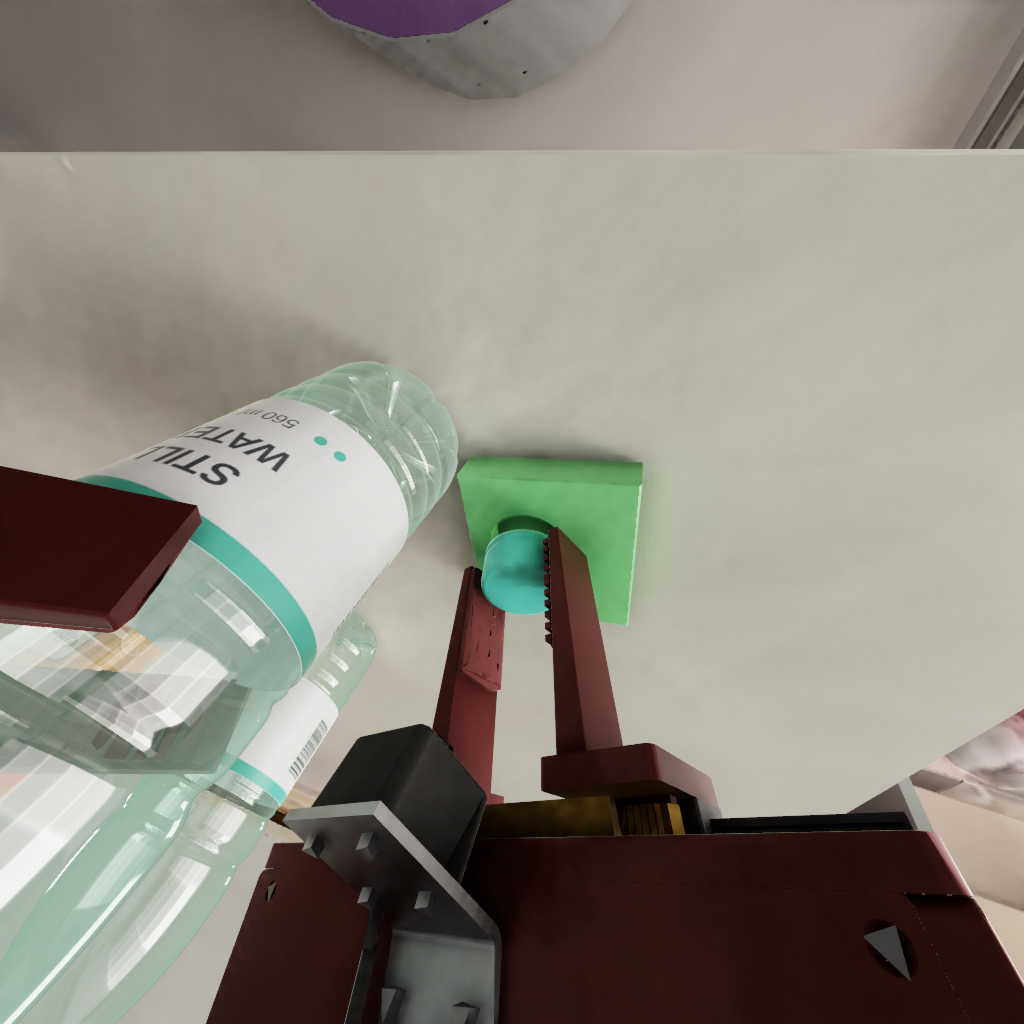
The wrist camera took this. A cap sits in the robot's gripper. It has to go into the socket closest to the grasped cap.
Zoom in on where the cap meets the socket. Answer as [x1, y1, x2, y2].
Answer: [450, 490, 600, 640]
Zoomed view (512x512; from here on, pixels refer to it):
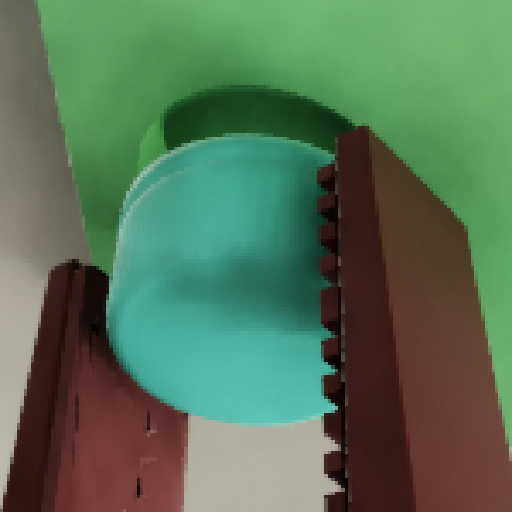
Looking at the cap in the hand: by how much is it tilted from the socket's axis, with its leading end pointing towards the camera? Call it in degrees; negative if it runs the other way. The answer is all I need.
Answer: 0.9
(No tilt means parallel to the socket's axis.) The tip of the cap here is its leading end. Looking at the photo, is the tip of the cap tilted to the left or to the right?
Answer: To the left.
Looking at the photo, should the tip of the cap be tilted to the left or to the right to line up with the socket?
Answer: To the right.
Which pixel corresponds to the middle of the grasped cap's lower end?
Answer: (255, 234)
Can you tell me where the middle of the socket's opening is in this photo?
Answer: (267, 196)
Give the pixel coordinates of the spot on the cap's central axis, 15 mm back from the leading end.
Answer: (246, 331)
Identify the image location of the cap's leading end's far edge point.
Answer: (224, 318)
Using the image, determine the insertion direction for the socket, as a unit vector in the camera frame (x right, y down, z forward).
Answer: [0.28, -0.57, 0.77]
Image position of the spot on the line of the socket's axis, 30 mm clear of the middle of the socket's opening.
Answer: (200, 374)
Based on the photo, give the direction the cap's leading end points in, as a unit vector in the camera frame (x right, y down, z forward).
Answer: [0.10, -0.64, 0.76]
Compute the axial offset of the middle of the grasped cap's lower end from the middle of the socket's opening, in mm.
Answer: 6.8 mm
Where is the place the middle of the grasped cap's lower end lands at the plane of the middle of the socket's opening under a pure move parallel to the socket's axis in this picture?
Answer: (269, 198)
